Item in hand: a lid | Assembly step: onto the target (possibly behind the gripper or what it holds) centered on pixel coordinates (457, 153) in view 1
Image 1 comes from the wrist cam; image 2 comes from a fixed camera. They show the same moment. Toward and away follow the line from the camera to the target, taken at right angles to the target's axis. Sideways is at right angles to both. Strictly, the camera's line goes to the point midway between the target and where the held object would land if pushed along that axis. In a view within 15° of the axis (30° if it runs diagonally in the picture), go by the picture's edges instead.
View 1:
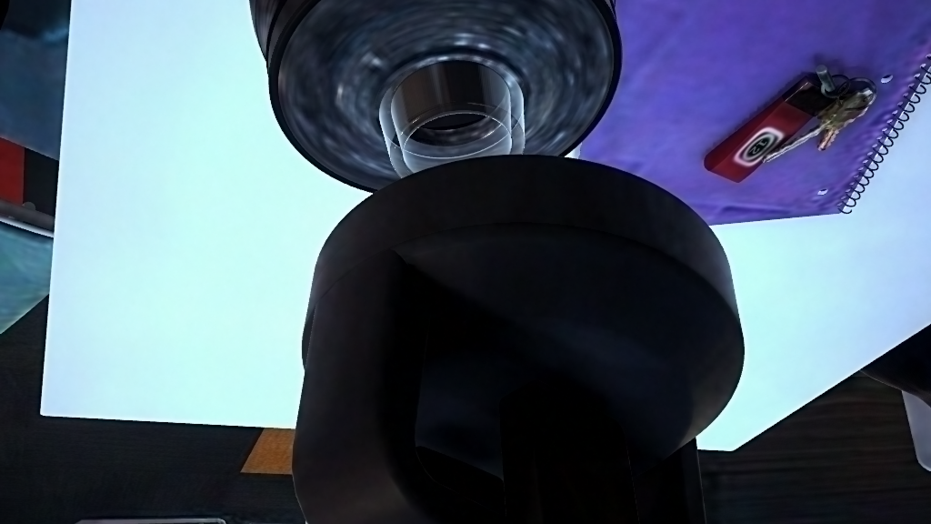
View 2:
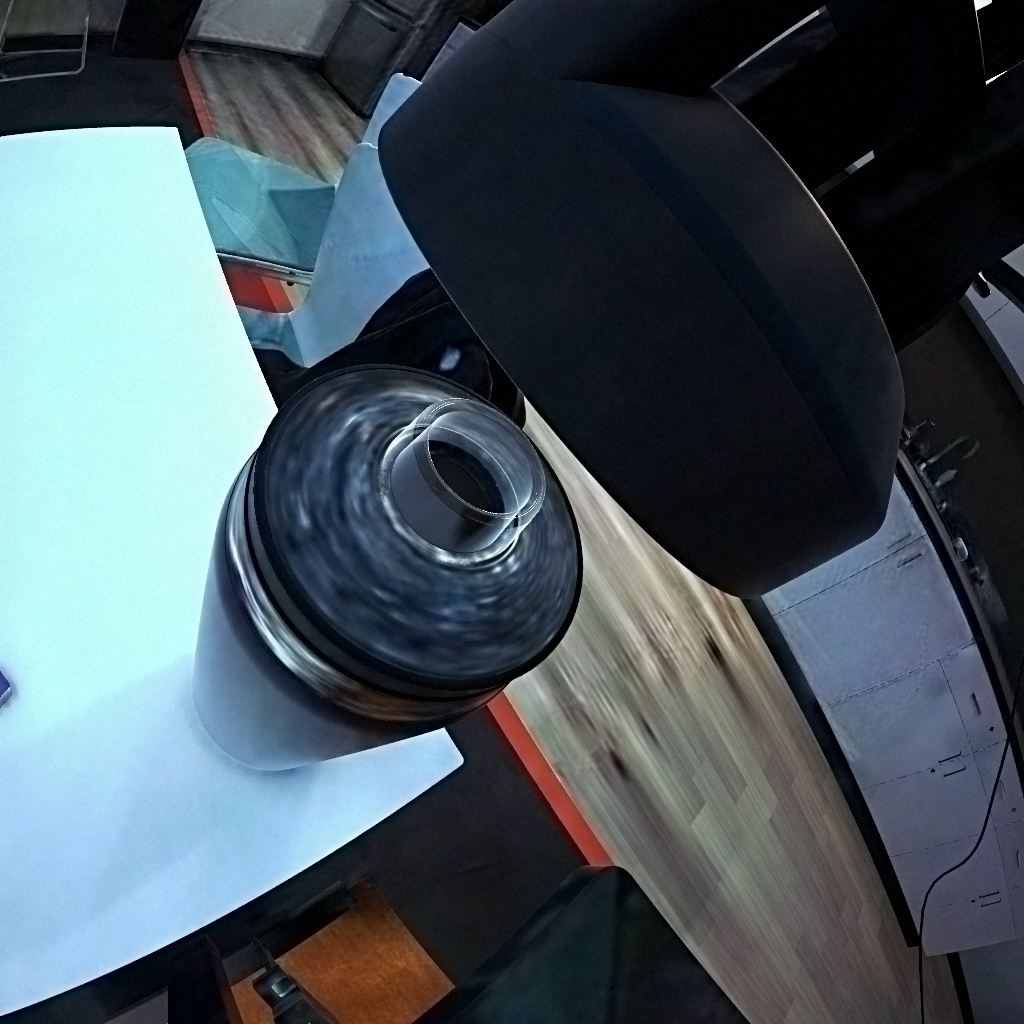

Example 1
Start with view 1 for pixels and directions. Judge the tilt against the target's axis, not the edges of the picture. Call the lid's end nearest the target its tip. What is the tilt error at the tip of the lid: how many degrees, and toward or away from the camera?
9° away from the camera

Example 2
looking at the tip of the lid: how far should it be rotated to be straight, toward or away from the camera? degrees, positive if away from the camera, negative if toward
-9°

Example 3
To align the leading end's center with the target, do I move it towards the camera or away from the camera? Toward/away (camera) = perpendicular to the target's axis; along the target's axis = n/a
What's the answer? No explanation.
towards

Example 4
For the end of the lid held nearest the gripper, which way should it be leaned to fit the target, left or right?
right
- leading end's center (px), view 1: (519, 307)
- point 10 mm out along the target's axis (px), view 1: (463, 191)
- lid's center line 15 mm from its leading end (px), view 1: (519, 375)
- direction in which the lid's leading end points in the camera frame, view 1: [0.04, -0.75, 0.66]
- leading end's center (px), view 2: (616, 325)
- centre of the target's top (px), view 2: (486, 456)
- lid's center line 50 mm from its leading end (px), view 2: (915, 120)
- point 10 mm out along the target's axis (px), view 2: (517, 424)
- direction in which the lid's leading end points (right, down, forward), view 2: [-0.70, 0.46, 0.54]
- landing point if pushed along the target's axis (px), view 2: (468, 476)
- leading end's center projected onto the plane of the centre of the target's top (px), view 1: (491, 150)

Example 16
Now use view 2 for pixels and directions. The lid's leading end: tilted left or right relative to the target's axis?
left

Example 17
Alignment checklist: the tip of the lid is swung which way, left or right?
left
